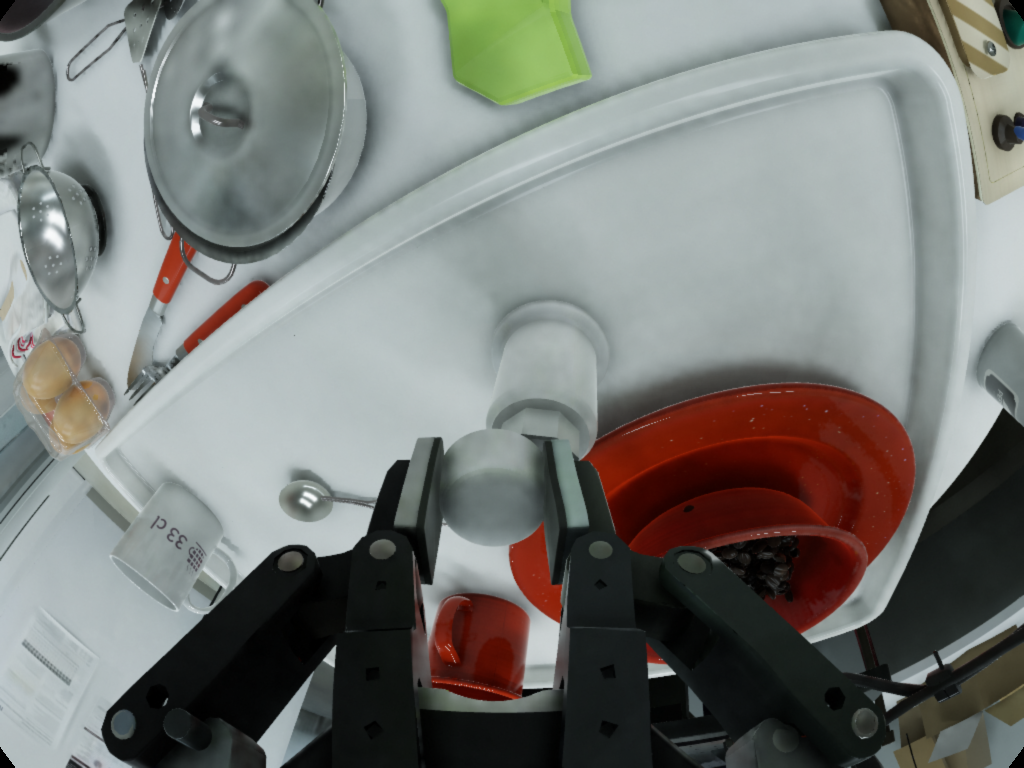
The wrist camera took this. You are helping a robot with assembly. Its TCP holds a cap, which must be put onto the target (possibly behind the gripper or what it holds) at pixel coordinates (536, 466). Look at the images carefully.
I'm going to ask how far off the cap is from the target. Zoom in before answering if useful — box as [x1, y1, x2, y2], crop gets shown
[390, 310, 660, 580]
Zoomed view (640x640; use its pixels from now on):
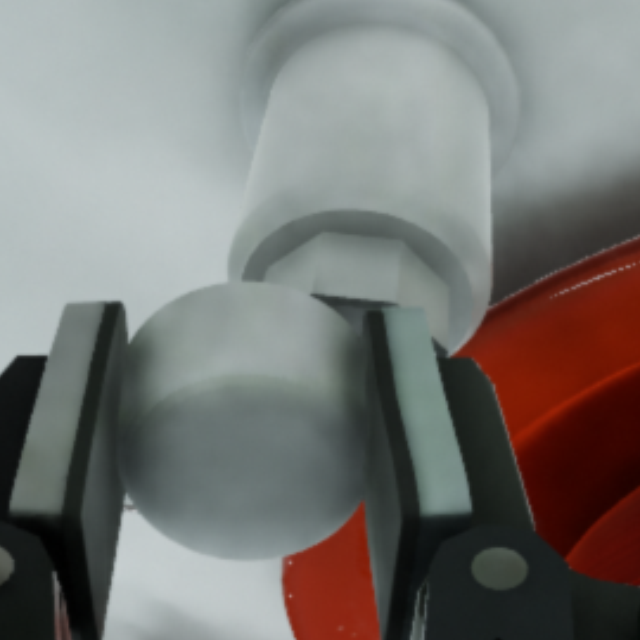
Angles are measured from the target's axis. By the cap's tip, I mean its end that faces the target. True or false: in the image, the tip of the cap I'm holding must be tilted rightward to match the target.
True
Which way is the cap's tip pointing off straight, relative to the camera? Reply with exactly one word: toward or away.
away
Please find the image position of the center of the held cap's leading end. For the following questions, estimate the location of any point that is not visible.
(246,395)
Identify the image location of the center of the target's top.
(347,370)
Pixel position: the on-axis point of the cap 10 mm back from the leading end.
(246,443)
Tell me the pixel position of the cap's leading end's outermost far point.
(235,494)
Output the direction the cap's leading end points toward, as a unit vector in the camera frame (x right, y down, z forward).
[-0.03, -0.36, 0.93]
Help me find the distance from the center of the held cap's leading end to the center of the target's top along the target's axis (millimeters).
6.2
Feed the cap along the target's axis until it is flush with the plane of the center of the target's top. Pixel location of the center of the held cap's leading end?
(254,361)
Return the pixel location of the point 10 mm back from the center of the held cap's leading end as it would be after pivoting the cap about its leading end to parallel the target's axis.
(232,456)
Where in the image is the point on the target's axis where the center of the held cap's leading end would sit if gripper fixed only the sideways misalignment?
(342,405)
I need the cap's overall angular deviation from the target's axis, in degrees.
16.1
